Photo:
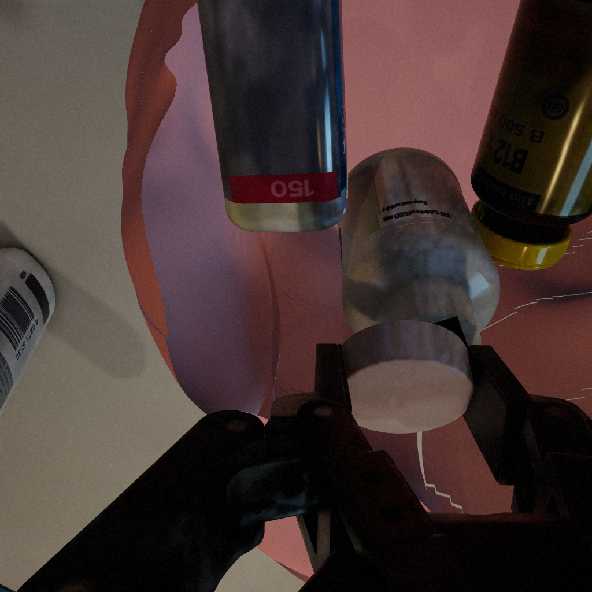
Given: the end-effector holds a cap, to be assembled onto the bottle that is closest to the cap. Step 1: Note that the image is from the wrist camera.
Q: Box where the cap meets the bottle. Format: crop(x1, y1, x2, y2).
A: crop(290, 210, 580, 500)
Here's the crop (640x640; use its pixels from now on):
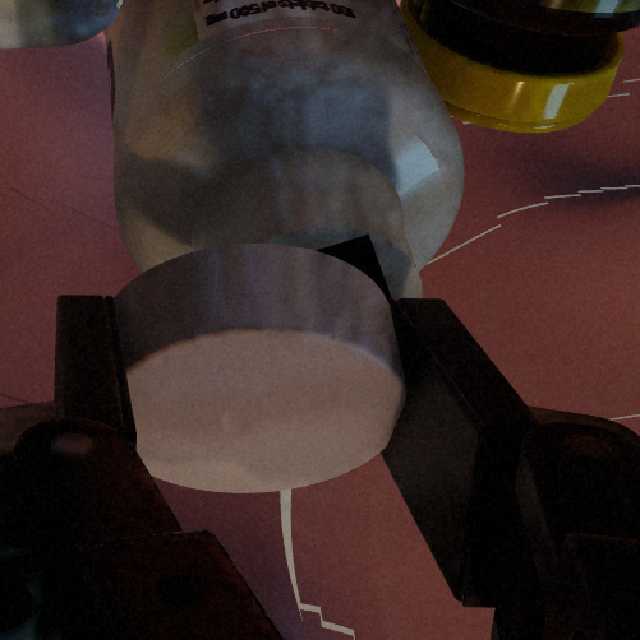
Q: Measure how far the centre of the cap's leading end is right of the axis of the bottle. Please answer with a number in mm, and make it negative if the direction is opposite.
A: -10
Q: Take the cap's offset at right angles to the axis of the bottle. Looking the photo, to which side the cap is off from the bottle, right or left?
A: Left
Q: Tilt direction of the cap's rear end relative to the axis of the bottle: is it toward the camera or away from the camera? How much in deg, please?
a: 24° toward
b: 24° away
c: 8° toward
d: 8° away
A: d
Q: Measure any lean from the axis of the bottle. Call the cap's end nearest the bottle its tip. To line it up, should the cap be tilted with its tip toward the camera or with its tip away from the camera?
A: Tilt it 8° with its tip away from the camera.
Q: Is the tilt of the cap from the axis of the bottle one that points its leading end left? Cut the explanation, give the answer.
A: No
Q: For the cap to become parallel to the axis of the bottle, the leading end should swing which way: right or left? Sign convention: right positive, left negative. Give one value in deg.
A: -4
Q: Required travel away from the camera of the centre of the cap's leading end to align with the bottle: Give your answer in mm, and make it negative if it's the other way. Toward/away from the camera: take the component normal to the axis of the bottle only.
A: 9
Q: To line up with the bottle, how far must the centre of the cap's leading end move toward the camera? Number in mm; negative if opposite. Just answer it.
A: -9
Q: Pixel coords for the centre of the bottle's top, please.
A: [314, 306]
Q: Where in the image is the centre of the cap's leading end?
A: [243, 335]
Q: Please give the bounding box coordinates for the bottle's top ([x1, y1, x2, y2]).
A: [208, 227, 423, 379]
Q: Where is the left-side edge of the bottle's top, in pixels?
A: [209, 326]
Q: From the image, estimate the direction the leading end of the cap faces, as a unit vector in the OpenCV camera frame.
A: [0.04, -0.74, 0.67]
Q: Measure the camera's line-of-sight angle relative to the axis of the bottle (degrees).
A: 45°
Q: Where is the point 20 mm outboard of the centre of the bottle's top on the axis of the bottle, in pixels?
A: [341, 412]
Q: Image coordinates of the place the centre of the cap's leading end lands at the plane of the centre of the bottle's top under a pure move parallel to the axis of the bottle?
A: [232, 276]
